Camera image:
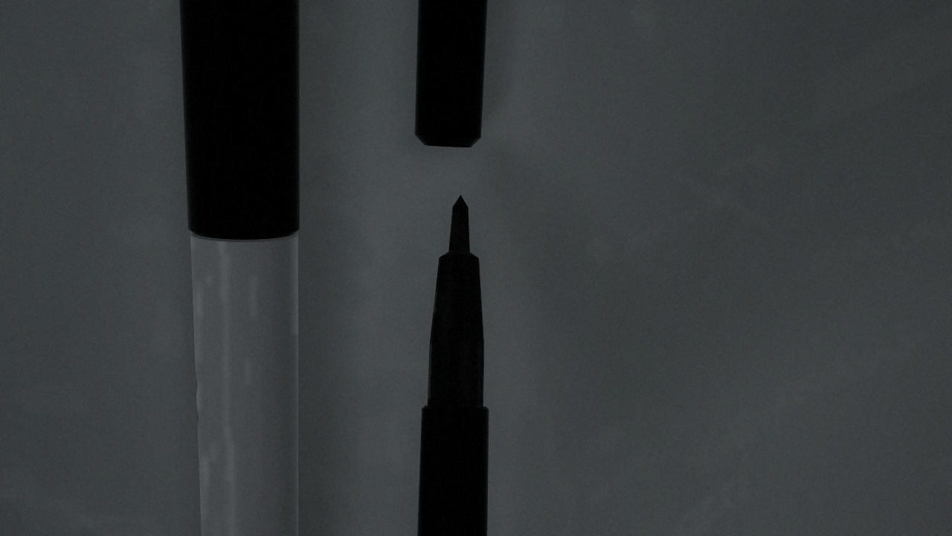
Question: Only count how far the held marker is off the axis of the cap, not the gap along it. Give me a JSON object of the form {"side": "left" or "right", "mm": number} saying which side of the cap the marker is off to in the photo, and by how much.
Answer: {"side": "right", "mm": 2.3}
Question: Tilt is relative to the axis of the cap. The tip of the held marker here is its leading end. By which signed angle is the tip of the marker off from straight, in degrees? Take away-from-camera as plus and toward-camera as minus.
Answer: +24°
